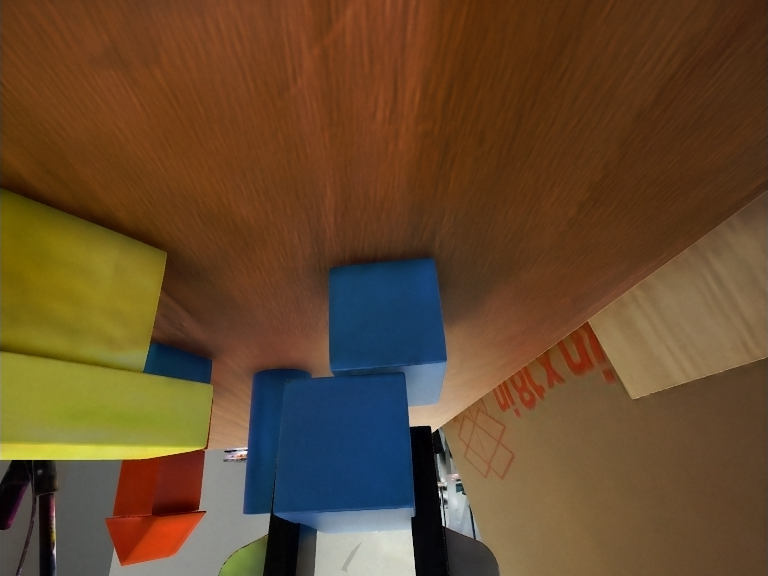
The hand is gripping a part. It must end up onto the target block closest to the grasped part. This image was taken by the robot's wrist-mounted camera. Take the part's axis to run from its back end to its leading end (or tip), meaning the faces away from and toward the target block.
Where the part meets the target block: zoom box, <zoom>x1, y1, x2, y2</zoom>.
<zoom>130, 186, 520, 576</zoom>
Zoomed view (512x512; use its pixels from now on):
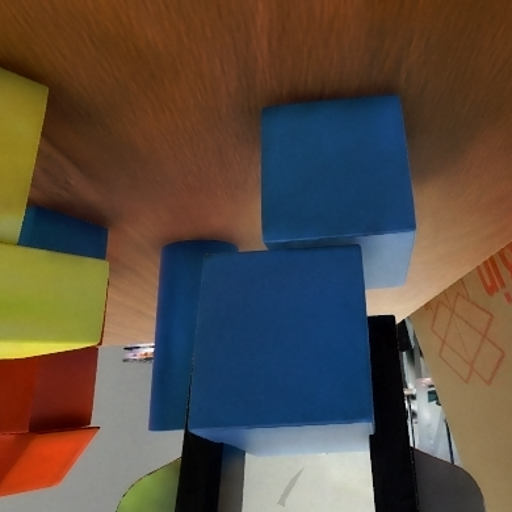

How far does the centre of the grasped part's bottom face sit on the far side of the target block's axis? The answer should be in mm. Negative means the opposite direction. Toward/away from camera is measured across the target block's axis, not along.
+2.4

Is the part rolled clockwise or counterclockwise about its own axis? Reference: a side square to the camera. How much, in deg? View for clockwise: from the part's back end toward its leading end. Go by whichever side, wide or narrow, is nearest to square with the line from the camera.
7 deg counterclockwise

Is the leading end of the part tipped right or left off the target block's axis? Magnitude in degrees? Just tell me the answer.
1 deg right

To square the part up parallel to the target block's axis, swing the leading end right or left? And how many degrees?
1 deg left

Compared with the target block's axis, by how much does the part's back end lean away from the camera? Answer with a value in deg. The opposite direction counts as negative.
-9

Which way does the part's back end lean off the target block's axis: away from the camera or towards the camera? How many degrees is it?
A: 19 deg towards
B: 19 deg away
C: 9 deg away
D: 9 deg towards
D
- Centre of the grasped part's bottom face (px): (300, 297)
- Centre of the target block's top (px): (348, 270)
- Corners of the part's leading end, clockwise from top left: (202, 252), (361, 241), (366, 328), (260, 334)
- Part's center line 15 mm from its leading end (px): (301, 368)
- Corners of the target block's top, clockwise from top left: (258, 243), (419, 230), (405, 287), (302, 295)
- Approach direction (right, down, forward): [-0.06, -0.90, 0.43]
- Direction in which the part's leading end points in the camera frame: [-0.04, -0.83, 0.56]
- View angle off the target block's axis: 79 deg
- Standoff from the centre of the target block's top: 5.1 mm
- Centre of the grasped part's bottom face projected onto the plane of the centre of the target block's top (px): (300, 275)
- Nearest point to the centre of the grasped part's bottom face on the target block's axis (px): (349, 292)
